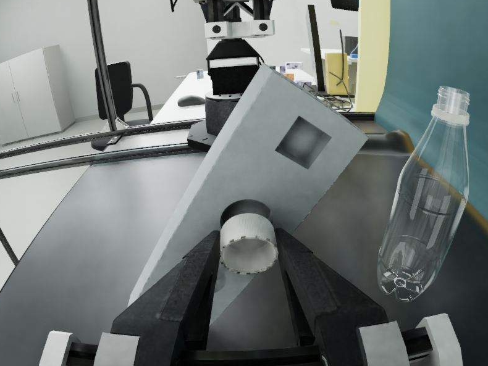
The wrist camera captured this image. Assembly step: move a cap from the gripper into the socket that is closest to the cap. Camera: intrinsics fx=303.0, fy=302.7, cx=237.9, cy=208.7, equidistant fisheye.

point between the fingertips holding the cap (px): (247, 233)
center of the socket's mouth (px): (246, 221)
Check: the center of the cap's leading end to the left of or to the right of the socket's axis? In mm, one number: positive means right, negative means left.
0
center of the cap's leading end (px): (247, 231)
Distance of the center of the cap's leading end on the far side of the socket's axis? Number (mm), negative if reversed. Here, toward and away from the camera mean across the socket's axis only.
0
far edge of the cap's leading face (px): (249, 249)
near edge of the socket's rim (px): (244, 199)
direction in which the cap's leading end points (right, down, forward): [-0.04, -0.66, 0.75]
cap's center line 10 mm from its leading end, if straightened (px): (248, 243)
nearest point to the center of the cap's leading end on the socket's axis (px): (247, 231)
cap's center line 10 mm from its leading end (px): (248, 245)
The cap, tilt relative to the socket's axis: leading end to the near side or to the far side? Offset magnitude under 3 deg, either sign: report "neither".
near side
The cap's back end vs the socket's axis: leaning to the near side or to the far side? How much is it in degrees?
7 deg to the far side
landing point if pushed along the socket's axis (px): (245, 222)
